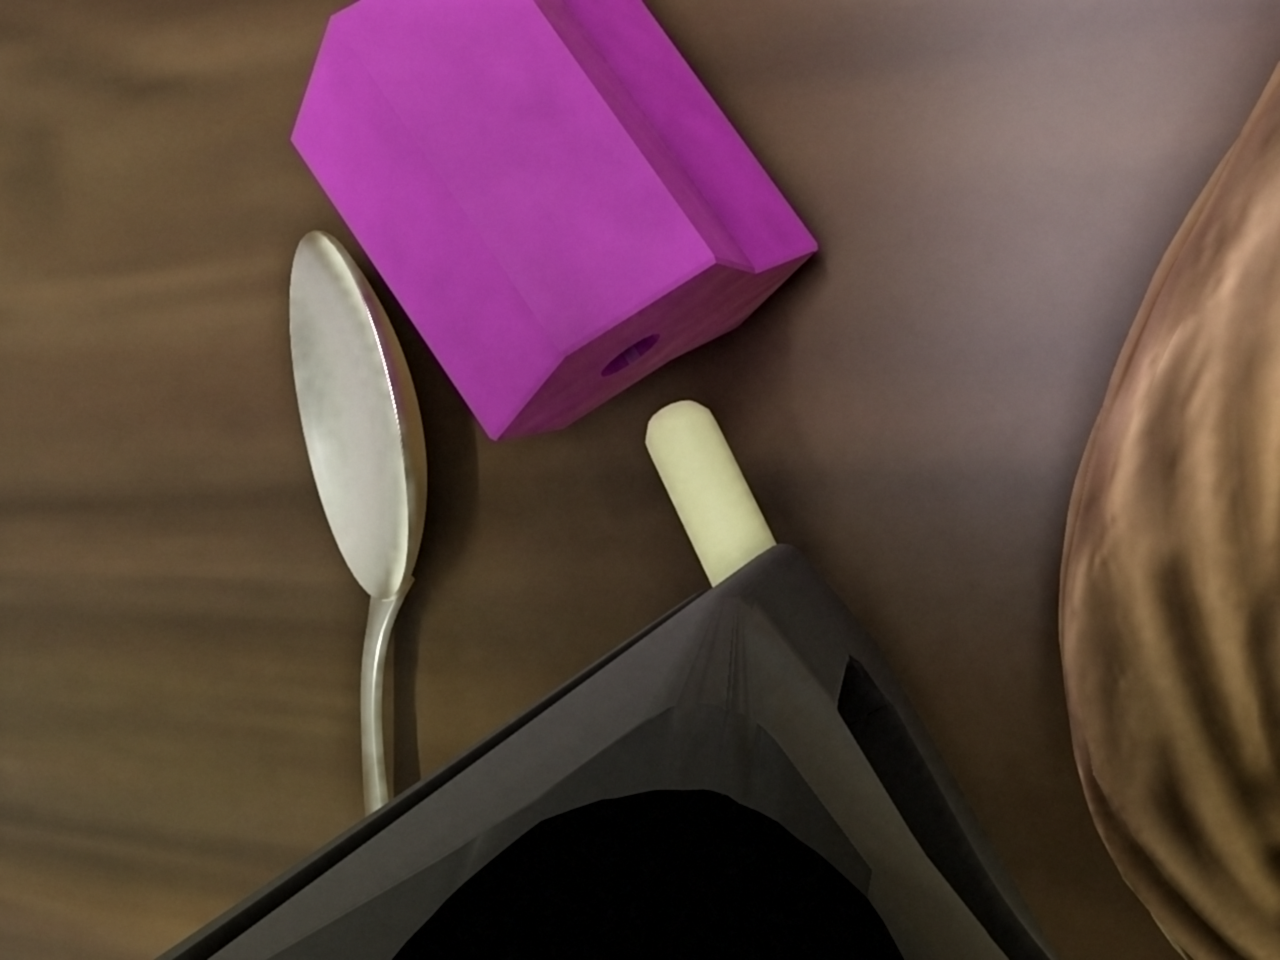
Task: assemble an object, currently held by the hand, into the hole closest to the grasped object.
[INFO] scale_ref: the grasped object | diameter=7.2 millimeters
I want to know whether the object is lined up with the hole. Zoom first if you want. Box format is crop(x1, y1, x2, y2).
crop(460, 240, 850, 630)
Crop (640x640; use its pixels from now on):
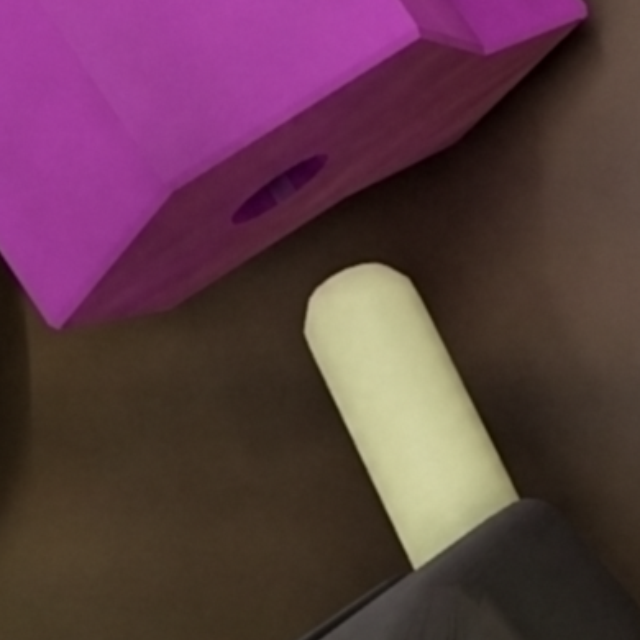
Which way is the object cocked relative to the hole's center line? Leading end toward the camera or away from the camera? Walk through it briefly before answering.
If it were straight, the object would be seen about 82° from end-on
It's seen about 63° from end-on
Its rear end leans 82 - 63 = 19° toward the camera, so its leading end points away from the camera
=> Away
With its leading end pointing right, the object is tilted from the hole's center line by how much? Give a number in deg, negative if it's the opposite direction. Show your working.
Leading end at (346, 284)
10 mm back along its center line: (412, 420)
If it were straight, that would be at (439, 418)
The difference has a component of 23.1 px left
At about 16.72 px/mm, that's 23.1 / 16.72 = 1.4 mm
Its rear end leans asin(1.4 / 10) = 8° that way, so its leading end points right
=> 8
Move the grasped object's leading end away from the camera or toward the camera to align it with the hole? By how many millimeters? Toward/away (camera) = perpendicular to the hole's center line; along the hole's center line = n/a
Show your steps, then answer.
Leading end at (346, 284), hole at (279, 189)
Gap along the axis ≈ 9.2 mm
Pushed straight in, it lands at (263, 163)
Its miss has a component of 30.4 px toward the camera
Scale that way ≈ 3.3 px/mm
Offset = 30.4 / 3.3 = 9.2 mm
=> Away, 9.2 mm
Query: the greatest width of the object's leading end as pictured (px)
108 px
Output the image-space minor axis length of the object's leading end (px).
49 px
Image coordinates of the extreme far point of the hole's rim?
(286, 199)
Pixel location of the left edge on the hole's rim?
(230, 223)
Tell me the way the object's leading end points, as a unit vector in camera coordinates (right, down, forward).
[-0.37, -0.83, 0.41]
